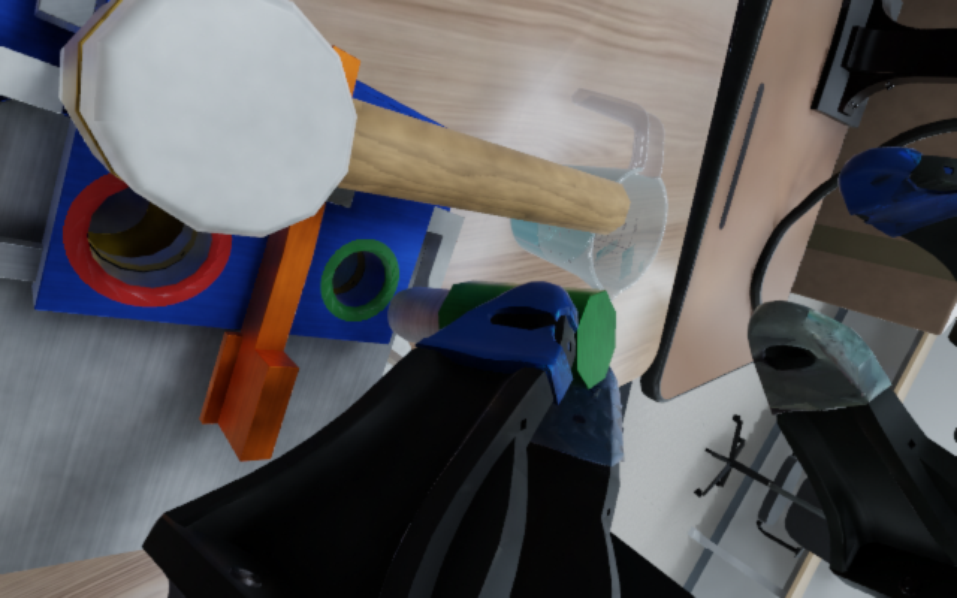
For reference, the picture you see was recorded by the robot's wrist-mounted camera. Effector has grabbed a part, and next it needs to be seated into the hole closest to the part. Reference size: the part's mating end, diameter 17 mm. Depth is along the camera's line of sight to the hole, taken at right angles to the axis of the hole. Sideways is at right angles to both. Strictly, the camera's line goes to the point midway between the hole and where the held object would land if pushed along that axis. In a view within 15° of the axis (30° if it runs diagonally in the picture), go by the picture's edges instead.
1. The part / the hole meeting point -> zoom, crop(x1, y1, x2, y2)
crop(280, 220, 450, 390)
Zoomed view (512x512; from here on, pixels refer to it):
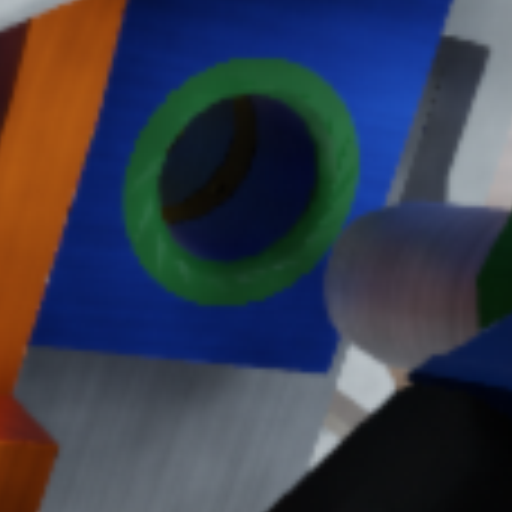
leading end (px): [374, 279]
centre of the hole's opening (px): [247, 184]
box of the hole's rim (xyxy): [159, 91, 330, 273]
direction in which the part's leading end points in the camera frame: [-0.80, -0.08, 0.59]
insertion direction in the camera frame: [-0.65, -0.32, 0.69]
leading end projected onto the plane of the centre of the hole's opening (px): [311, 240]
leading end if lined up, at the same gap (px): [310, 222]

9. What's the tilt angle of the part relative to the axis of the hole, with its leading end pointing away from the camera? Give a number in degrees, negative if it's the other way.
-3.1

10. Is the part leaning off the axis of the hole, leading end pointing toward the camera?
yes

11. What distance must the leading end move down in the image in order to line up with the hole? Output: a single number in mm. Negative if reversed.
-1

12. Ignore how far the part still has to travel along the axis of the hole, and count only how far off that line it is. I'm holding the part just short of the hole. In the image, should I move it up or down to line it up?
up

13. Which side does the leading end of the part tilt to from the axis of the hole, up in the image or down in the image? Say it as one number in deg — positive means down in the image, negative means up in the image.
+17.2

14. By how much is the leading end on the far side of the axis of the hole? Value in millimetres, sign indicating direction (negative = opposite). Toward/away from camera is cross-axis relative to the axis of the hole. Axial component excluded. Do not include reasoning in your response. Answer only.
+11
